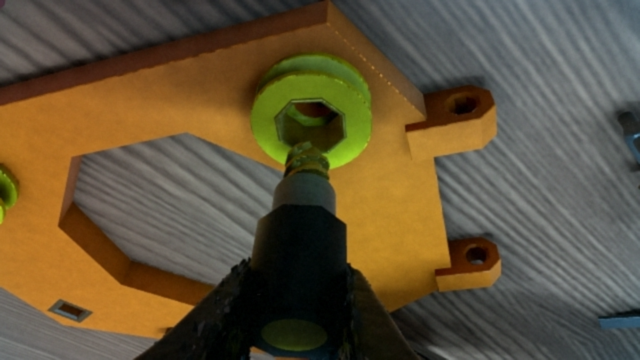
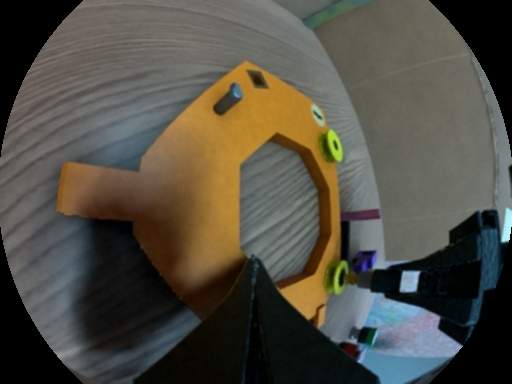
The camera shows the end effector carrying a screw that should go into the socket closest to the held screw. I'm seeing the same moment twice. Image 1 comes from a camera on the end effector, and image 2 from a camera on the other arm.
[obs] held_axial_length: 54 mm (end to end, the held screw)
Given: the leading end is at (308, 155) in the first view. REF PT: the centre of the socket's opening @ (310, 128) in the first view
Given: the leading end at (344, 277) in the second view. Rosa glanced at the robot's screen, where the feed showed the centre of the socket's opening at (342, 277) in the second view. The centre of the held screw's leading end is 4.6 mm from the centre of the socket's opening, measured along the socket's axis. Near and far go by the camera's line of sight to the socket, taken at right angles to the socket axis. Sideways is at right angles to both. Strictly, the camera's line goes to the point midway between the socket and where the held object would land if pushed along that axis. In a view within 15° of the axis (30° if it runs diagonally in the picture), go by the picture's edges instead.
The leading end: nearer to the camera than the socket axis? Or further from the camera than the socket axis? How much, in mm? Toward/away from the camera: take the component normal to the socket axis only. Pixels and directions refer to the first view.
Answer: Further, 6 mm

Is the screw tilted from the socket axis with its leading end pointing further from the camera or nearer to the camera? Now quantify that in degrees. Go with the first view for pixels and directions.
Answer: Further, 1 degree

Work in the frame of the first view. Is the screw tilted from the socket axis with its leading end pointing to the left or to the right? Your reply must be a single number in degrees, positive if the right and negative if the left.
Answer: -1

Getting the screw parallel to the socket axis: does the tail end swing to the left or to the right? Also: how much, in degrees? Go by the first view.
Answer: Left, 1 degree
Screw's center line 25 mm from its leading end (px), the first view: (302, 224)
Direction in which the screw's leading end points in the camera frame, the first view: [0.03, -0.70, 0.71]
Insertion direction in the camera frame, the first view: [0.05, -0.71, 0.70]
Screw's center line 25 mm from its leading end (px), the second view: (370, 280)
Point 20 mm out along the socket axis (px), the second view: (361, 279)
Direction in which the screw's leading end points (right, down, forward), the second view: [-0.66, 0.11, 0.74]
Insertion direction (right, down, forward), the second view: [-0.66, 0.13, 0.74]
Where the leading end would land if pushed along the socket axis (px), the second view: (340, 277)
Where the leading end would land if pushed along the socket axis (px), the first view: (309, 145)
